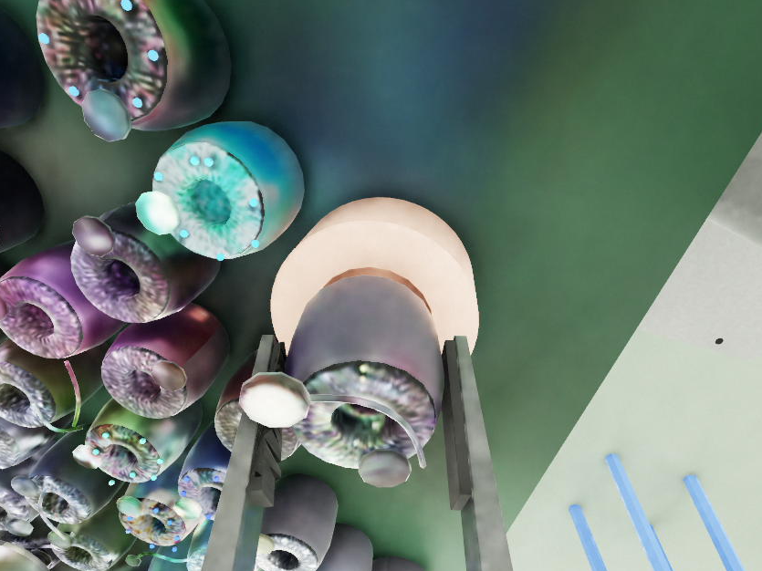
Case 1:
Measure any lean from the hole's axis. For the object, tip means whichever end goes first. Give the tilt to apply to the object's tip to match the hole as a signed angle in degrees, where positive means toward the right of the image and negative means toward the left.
+8°
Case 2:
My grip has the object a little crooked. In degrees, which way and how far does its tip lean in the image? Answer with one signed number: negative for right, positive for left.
8°
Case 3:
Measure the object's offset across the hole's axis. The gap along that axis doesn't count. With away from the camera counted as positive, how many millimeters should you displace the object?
9.5 mm
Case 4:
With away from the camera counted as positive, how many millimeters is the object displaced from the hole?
-9.5 mm
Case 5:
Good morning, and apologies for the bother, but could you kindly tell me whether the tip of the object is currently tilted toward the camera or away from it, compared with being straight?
Toward
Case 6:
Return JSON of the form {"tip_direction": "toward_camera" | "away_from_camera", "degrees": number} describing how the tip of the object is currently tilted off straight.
{"tip_direction": "toward_camera", "degrees": 3}
